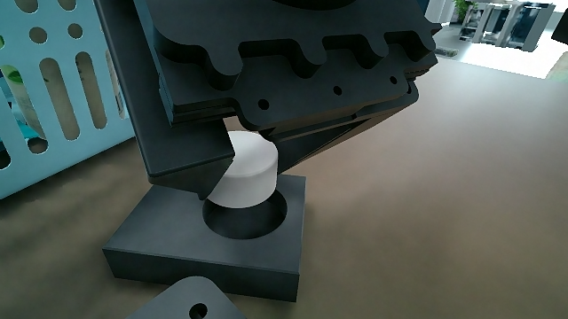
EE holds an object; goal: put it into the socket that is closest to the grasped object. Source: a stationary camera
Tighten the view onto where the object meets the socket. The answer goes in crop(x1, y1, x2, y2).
crop(150, 120, 320, 290)
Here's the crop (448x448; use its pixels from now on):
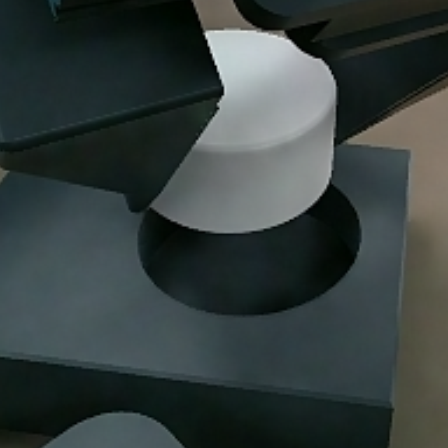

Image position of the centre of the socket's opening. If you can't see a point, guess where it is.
(251, 229)

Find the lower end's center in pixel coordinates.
(234, 162)

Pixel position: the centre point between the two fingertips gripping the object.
(222, 151)

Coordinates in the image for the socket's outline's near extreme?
(255, 315)

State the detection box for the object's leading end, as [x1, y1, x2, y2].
[133, 103, 331, 233]

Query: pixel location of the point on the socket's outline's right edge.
(360, 223)

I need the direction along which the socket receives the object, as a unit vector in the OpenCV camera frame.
[-0.05, 0.84, 0.55]

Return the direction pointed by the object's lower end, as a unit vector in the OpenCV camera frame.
[-0.08, 0.80, 0.60]

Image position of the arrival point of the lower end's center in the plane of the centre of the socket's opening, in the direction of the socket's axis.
(235, 182)

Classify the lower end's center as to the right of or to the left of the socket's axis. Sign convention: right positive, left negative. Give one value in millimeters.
-2.8

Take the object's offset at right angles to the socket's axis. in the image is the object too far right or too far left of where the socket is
too far left

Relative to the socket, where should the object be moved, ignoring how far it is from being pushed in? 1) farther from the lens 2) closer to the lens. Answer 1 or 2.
2

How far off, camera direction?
14.2 mm too far from the camera.

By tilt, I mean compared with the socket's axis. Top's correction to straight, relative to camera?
3.7° away from the camera.

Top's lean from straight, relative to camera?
3.7° toward the camera.
